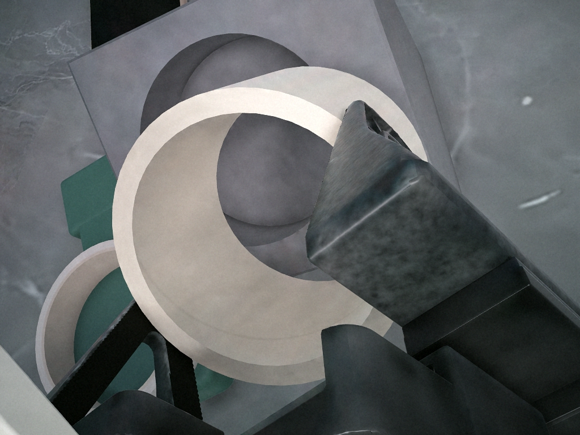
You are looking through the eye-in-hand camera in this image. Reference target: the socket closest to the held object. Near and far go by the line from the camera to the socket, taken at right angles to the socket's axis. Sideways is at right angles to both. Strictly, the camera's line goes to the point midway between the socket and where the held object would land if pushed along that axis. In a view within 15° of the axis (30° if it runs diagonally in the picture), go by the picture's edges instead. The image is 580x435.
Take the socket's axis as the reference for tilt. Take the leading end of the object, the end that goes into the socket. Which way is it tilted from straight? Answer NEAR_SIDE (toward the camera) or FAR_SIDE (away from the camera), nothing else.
NEAR_SIDE
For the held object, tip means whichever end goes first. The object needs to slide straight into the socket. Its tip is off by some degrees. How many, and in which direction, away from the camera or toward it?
2.7 degrees, toward the camera.
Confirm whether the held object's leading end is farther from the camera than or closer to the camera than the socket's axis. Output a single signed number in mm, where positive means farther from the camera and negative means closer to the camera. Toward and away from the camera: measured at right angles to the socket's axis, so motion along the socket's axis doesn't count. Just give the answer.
-27
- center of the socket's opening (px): (236,144)
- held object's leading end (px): (310,187)
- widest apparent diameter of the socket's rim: 215 px
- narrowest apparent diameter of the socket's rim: 198 px
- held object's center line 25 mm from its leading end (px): (289,208)
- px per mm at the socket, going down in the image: 2.6
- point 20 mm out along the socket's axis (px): (217,151)
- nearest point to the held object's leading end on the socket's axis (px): (207,154)
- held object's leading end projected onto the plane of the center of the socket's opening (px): (328,173)
